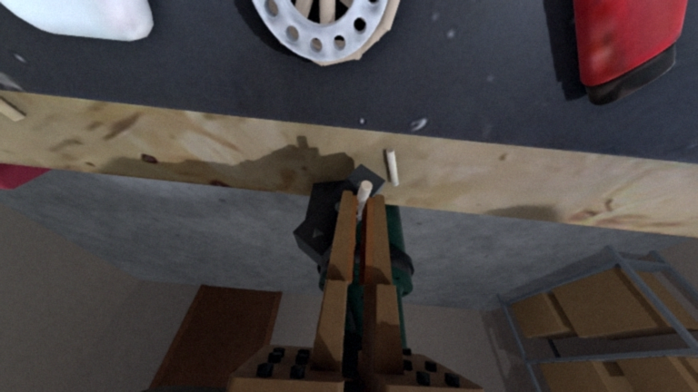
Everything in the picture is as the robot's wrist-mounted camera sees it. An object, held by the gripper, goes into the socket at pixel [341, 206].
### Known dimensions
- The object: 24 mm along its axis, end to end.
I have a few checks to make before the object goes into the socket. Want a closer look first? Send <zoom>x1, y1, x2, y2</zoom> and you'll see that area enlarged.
<zoom>310, 170, 410, 270</zoom>
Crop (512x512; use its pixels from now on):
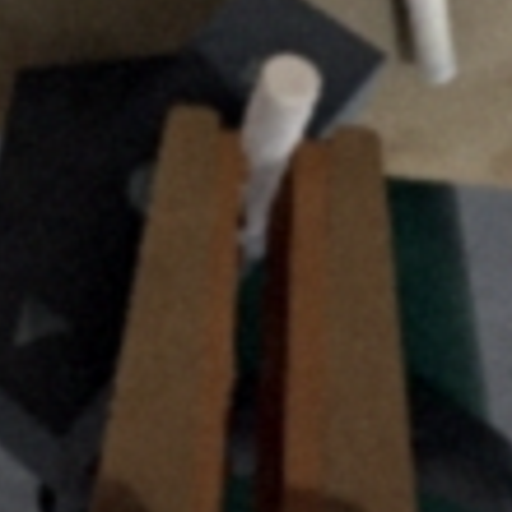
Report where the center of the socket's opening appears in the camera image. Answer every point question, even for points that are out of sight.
[159, 189]
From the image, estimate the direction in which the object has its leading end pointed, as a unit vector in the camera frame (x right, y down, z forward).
[-0.12, 0.53, 0.84]
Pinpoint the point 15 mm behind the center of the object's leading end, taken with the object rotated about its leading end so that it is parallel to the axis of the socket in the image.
[269, 142]
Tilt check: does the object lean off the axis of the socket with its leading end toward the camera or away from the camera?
toward
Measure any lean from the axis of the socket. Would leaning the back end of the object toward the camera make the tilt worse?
No
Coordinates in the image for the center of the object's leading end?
[242, 215]
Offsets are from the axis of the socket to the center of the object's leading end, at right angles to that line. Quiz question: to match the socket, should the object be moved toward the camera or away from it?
Away from it
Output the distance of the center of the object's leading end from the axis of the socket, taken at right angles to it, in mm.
8
